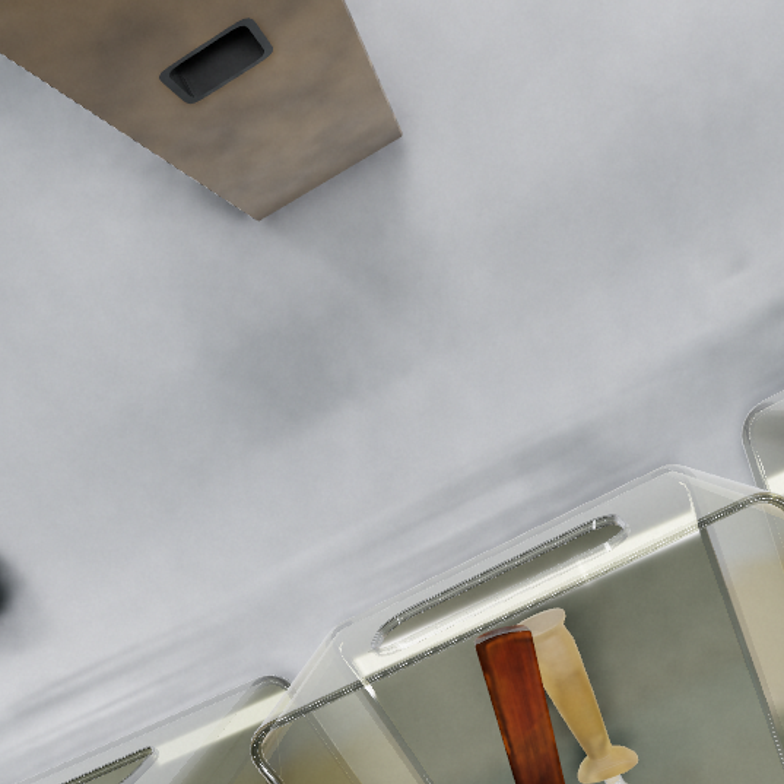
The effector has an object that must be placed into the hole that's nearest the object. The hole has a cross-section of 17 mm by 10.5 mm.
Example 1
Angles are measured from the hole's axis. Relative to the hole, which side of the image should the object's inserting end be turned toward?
Left
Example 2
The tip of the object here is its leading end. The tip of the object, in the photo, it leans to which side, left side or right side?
right
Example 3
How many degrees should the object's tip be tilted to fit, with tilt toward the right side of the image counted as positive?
-14°
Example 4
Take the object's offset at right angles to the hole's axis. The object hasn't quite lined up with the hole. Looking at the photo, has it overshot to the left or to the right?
It has overshot to the left.
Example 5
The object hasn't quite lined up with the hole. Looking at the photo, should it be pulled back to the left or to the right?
It should be pulled back to the right.
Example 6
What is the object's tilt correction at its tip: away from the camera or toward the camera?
The tip needs 8° toward the camera.
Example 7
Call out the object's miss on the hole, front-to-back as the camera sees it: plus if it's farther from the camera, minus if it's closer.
+5.6 mm
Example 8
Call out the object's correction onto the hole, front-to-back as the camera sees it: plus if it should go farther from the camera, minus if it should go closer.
-5.6 mm
